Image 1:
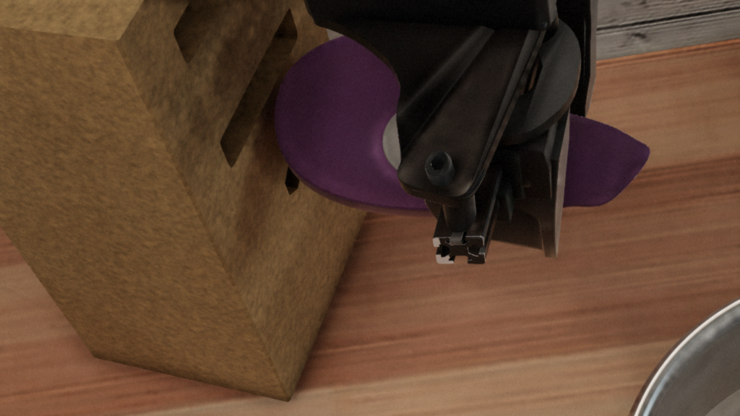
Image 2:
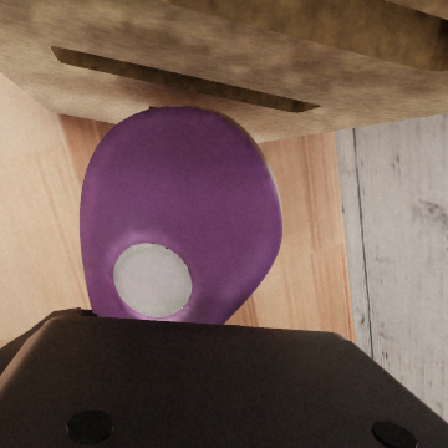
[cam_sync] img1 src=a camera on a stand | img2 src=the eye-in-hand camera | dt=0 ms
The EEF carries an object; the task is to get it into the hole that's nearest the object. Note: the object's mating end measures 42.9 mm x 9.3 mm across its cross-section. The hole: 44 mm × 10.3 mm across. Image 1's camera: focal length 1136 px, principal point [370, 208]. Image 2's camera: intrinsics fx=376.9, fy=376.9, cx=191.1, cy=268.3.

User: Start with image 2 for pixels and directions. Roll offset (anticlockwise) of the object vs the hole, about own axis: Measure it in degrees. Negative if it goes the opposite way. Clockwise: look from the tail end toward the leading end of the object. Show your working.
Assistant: Across its leading end, its midline runs from [151, 100] to [231, 110]
Matched to the hole, that would run from [149, 100] to [230, 109]
So it's rolled about 22° anticlockwise
Final answer: 22
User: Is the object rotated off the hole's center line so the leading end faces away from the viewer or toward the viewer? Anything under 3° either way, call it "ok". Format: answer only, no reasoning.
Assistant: Toward
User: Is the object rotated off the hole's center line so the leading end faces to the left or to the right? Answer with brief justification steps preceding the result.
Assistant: Leading end at [190, 105]
30 mm back along its center line: [176, 252]
If it were straight, that would be at [168, 259]
The difference has a component of 7.9 px to the right
At about 4.69 px/mm, that's 7.9 / 4.69 = 1.7 mm
Its tail end leans asin(1.7 / 30) = 3° that way, so its leading end points to the left
Final answer: Left
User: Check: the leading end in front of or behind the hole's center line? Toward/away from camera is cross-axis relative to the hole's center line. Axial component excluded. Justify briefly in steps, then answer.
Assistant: Image 2: leading end at [190, 105], hole at [191, 84]
Image 1: leading end at [278, 102], hole at [261, 86]
Let g be the gap along the axis, d the offset away from image 2's camera, and s the offset to the right in image 2
s ≈ 0.4 mm
In image 2 it looks 3.5 mm out along the axis: 0.98 g + 0.21 d = 3.5
In image 1 it looks 3.4 mm across the axis (down is positive): 0.52 d - 0.85 s = 3.4
Solving: g = 2.0 mm, d = 7.2 mm
Final answer: Behind
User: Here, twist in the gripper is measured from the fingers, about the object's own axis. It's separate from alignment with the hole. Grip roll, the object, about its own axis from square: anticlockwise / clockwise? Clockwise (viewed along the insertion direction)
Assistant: Anticlockwise
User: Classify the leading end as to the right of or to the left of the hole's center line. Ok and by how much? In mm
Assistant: Right, 0.4 mm
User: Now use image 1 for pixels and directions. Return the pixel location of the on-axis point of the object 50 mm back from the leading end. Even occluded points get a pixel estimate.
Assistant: [483, 140]
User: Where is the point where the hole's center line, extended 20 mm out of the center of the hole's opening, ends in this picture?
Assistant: [339, 96]
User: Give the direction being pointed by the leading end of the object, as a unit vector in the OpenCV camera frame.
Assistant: [-0.97, -0.19, 0.14]
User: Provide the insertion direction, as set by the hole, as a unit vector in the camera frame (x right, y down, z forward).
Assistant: [-0.93, -0.15, 0.33]
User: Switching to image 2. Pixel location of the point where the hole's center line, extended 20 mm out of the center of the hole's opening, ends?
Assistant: [174, 203]
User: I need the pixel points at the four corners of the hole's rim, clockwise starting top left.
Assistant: [48, 44], [324, 105], [296, 113], [59, 62]
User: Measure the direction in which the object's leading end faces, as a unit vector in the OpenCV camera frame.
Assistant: [0.10, -0.91, -0.41]
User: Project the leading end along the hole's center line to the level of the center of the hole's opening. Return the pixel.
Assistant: [192, 93]
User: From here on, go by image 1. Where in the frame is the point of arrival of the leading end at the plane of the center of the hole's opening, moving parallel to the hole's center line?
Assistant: [270, 101]
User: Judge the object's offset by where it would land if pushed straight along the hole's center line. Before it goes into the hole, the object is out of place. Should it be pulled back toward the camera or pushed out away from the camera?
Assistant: Pulled back
